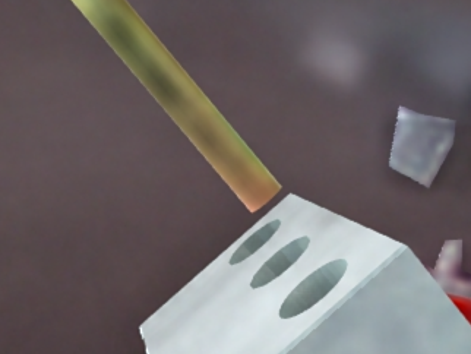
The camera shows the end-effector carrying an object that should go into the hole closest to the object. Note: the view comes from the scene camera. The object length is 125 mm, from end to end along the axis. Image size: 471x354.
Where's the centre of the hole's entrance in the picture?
(279, 262)

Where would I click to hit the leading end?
(266, 199)

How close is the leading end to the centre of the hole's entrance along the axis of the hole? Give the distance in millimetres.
8.5 mm

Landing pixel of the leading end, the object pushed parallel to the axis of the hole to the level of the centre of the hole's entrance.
(301, 241)

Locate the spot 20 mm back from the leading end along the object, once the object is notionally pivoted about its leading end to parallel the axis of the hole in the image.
(179, 95)

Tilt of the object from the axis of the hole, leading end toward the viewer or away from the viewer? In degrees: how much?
4 deg toward

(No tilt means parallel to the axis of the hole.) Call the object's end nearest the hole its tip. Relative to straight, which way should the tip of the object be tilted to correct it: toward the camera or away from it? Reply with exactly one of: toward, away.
away
